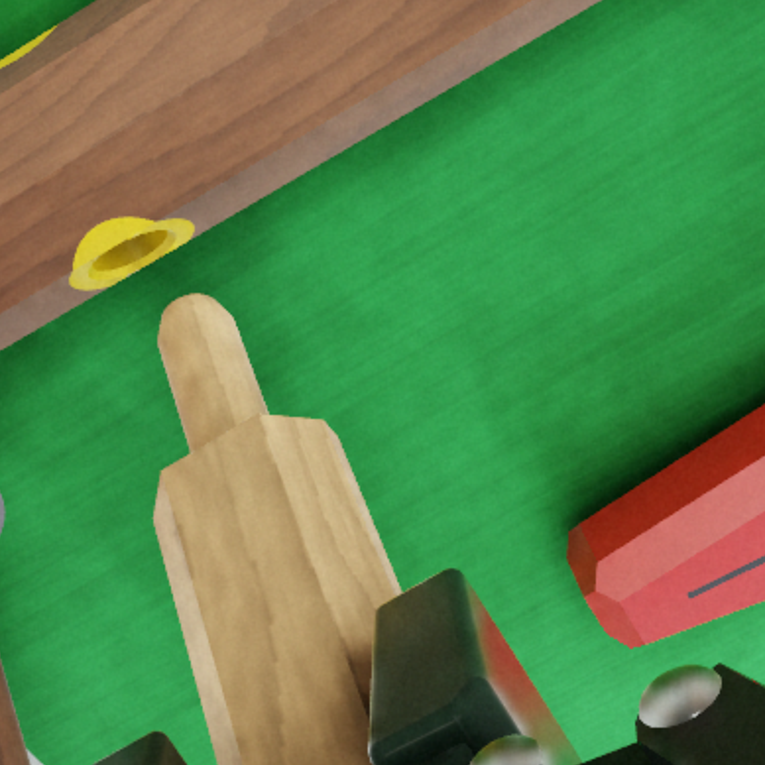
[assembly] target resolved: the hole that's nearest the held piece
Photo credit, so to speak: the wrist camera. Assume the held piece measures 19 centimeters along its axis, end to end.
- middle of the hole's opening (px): (132, 254)
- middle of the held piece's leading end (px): (190, 315)
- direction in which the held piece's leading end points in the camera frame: [-0.26, -0.66, 0.71]
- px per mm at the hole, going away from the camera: 3.1
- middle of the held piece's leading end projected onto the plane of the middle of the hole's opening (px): (155, 242)
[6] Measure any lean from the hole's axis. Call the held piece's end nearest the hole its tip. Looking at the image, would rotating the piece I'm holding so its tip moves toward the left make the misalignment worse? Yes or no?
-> No
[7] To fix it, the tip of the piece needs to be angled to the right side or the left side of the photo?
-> It needs to be angled to the left side.
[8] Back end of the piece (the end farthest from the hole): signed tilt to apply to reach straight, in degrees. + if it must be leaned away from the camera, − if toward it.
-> 31.3°
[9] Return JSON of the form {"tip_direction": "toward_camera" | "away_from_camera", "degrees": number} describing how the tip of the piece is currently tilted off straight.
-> {"tip_direction": "away_from_camera", "degrees": 31.3}
